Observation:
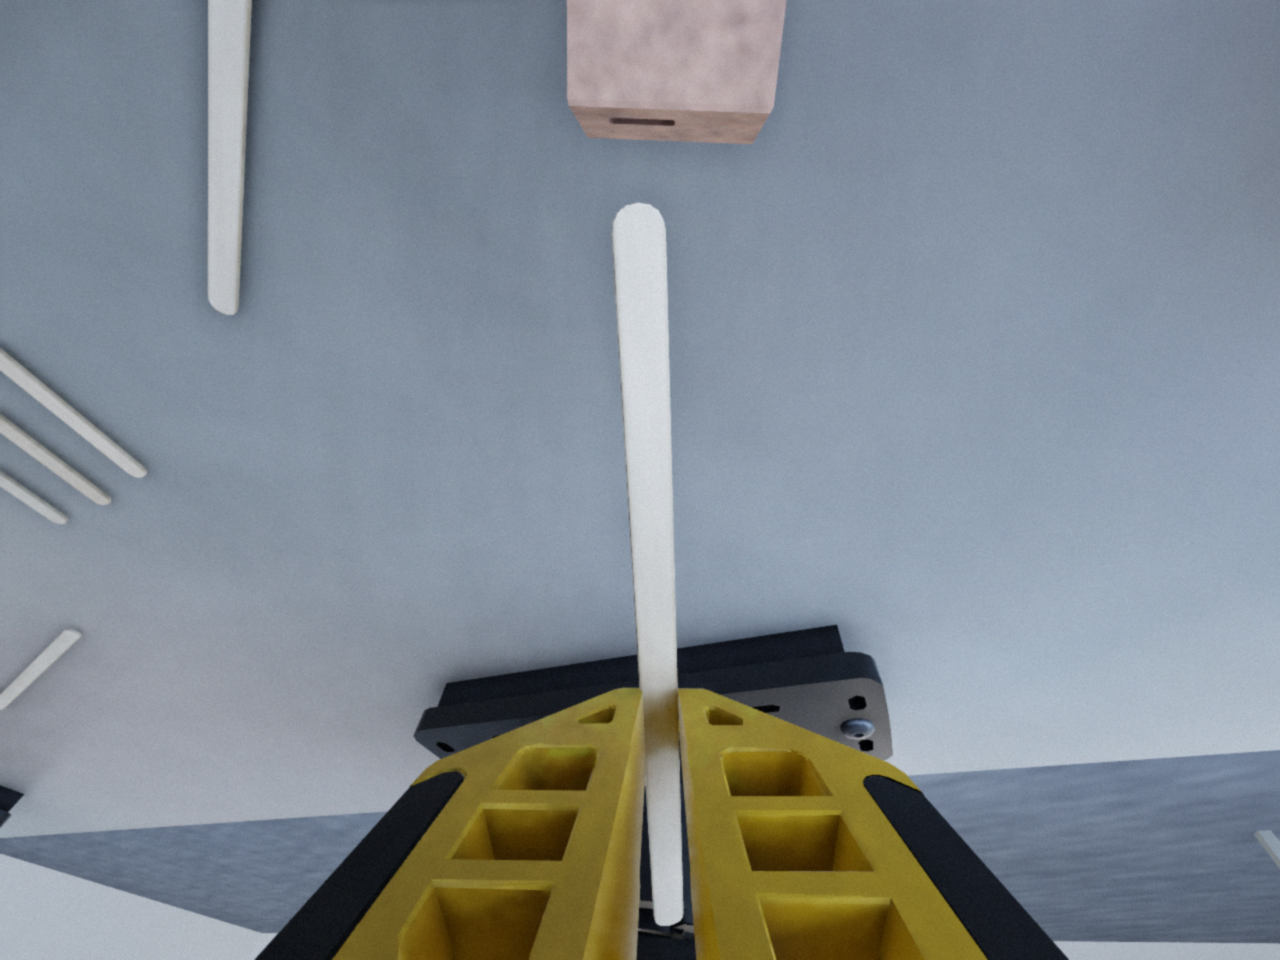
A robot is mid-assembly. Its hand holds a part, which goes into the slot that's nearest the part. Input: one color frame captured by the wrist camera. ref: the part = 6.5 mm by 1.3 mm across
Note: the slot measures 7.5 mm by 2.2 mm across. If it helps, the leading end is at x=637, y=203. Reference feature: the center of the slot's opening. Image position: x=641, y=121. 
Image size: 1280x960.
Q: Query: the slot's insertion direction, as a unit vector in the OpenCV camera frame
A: [0.05, -0.93, -0.37]

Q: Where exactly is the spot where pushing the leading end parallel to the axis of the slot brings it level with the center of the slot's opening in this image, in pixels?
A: x=640, y=120

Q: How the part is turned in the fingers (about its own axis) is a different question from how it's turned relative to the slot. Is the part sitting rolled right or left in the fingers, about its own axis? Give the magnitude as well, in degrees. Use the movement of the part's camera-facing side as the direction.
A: 10 deg right

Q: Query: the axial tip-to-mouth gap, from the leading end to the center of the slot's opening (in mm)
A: 8

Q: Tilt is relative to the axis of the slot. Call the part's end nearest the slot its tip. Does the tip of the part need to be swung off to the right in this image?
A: Yes.

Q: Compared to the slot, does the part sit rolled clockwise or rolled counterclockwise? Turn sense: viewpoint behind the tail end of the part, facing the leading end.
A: clockwise
